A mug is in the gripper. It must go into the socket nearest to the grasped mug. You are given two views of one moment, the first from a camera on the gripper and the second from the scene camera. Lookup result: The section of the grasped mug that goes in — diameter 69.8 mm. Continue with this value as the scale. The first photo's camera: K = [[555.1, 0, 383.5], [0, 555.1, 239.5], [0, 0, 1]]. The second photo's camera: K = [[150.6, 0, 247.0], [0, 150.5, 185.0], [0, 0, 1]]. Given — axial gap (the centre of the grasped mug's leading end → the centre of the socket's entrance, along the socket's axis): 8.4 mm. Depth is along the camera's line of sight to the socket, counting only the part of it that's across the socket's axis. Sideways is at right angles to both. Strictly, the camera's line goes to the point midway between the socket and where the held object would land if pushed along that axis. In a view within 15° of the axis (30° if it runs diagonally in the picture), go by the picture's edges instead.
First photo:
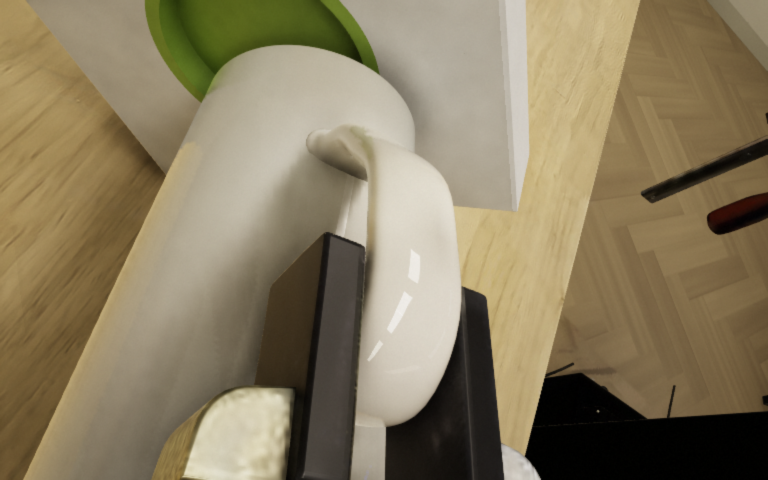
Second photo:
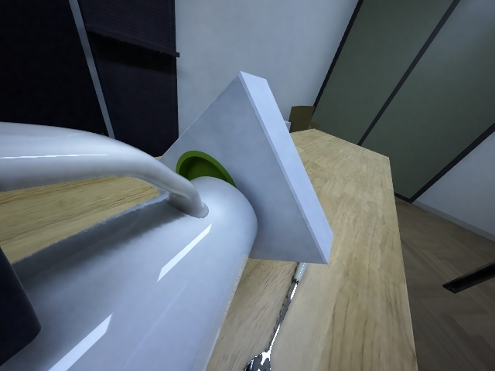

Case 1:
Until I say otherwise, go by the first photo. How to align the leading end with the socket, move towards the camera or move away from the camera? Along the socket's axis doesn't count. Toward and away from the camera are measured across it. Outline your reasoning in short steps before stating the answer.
The first photo: leading end at [313, 122], socket at [263, 62]
The second photo: leading end at [218, 215], socket at [205, 195]
Let g be the gap along the axis, d the offset away from the first photo's camera, and s the offset to the right in the first photo
s ≈ 23.3 mm
In the first photo it looks 7.0 mm out along the axis: 0.75 g + 0.65 d - 0.05 s = 7.0
In the second photo it looks 18.8 mm across the axis (down is positive): 0.69 d + 0.72 s = 18.8
Solving: g = 8.3 mm, d = 2.9 mm
Answer: Towards
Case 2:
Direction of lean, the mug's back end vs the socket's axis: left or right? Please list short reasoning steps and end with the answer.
Leading end at [313, 122]
50 mm back along its center line: [282, 253]
If it were straight, that would be at [253, 244]
The difference has a component of 29.5 px right
At about 3.48 px/mm, that's 29.5 / 3.48 = 8.5 mm
Its back end leans asin(8.5 / 50) = 10° that way, so its leading end points left
Answer: Right
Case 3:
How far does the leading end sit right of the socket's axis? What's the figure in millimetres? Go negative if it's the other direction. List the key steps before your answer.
Leading end at [313, 122], socket at [263, 62]
Gap along the axis ≈ 8.4 mm
Pushed straight in, it lands at [322, 105]
Its miss has a component of 72.1 px right
Scale that way ≈ 3.1 px/mm
Offset = 72.1 / 3.1 = 23.3 mm
Answer: 23.3
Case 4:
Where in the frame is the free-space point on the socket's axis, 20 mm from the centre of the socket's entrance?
[237, 105]
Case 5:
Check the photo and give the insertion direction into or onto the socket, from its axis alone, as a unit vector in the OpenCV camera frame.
[0.28, -0.81, 0.51]
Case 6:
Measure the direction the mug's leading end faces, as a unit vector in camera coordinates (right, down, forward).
[0.12, -0.87, 0.48]
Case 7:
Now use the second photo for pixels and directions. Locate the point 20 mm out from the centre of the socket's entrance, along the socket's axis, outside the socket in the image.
[186, 206]
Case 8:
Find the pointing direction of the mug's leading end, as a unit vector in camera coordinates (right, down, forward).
[0.38, -0.42, 0.82]
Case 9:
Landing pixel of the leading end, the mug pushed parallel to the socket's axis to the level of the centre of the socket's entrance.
[224, 209]
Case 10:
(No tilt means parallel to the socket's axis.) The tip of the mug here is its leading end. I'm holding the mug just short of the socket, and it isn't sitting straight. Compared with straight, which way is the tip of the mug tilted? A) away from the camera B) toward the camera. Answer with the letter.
A
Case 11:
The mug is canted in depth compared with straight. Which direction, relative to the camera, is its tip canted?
Away from the camera
